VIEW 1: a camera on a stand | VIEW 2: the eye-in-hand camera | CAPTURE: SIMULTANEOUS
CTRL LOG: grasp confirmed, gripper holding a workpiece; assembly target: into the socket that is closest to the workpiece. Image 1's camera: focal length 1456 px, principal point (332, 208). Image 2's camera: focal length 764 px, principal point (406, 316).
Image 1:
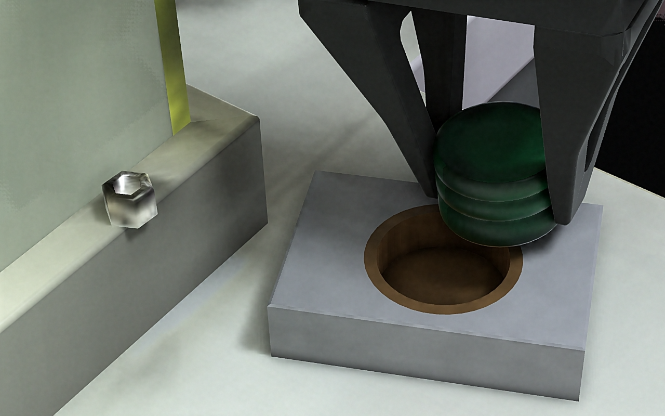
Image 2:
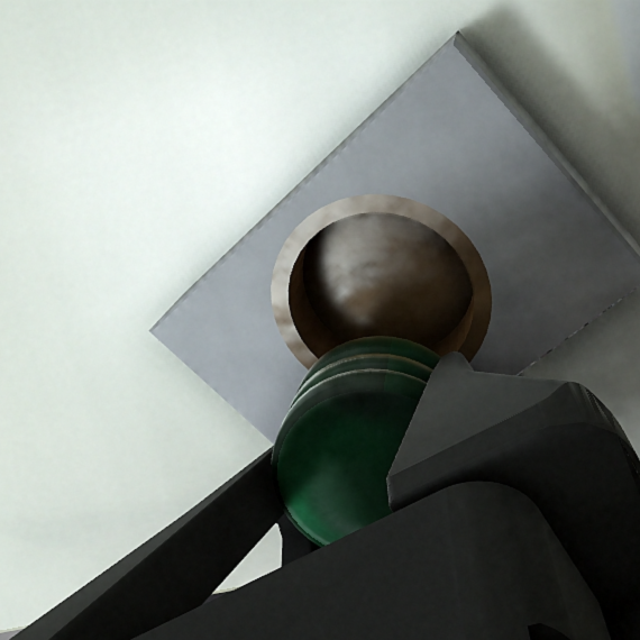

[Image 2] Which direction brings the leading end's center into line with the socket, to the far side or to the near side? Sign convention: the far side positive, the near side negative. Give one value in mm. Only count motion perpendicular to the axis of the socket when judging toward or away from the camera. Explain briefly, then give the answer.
Image 2: leading end at (383, 416), socket at (380, 302)
Image 1: leading end at (502, 204), socket at (443, 257)
Let g be the gap along the axis, d the offset away from image 2's camera, and s the offset to the right in image 2
s ≈ 6.1 mm
In image 2 it looks 21.0 mm out along the axis: 0.41 g + 0.91 d - 0.05 s = 21.0
In image 1 it looks 14.9 mm out along the axis: 0.72 g + 0.3 d + 0.63 s = 14.9
Solving: g = 6.9 mm, d = 20.3 mm
=> -20.3
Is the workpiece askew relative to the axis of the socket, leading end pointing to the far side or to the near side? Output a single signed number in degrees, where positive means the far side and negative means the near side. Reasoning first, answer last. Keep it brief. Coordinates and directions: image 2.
If it were straight, the workpiece would be seen about 32° from end-on
It's seen about 27° from end-on
Its back end leans 32 - 27 = 5° to the near side, so its leading end points to the far side
=> +5
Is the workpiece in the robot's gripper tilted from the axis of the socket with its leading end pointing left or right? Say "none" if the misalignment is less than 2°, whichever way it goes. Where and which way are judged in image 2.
none
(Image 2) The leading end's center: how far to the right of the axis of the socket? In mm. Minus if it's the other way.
+6.1
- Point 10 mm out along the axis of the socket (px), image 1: (443, 229)
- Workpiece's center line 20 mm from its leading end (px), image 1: (499, 147)
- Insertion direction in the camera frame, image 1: [0.03, 0.74, 0.67]
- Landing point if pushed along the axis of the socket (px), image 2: (387, 398)
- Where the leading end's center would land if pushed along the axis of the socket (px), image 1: (501, 223)
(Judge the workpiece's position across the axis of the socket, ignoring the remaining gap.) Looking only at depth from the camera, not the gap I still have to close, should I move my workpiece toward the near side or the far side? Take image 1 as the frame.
Toward the near side.
